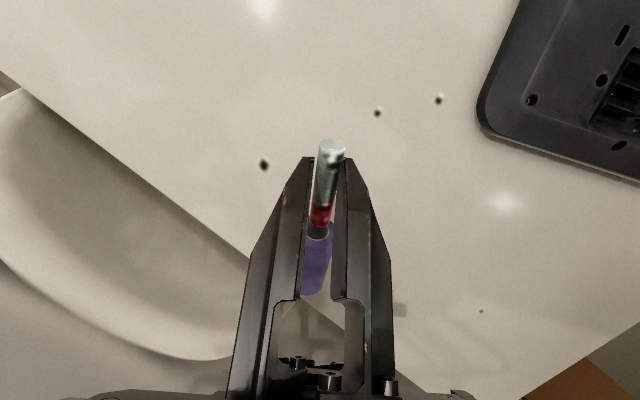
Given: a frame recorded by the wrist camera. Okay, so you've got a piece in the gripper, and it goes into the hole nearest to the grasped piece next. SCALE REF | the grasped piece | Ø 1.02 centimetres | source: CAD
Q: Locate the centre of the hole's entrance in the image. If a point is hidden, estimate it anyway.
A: (316, 230)

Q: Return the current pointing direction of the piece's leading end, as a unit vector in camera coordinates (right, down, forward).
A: [-0.12, 0.71, 0.69]

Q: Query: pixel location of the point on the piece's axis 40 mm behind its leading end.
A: (331, 154)

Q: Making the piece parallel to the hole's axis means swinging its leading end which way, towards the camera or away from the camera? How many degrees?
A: towards, 2°

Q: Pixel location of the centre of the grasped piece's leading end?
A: (319, 221)

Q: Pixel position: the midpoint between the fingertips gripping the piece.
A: (330, 158)

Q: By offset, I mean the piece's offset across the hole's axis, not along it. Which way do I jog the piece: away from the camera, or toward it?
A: toward

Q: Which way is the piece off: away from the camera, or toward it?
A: away

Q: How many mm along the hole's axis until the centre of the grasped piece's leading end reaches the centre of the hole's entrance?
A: 5 mm

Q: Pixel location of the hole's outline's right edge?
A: (328, 232)

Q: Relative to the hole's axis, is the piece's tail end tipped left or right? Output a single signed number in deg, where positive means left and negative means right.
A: 1

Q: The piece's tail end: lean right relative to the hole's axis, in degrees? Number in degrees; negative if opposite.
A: -1

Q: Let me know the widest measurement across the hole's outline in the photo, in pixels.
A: 23 px

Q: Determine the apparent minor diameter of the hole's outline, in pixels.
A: 18 px

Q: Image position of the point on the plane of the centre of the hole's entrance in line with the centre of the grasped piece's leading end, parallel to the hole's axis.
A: (317, 227)
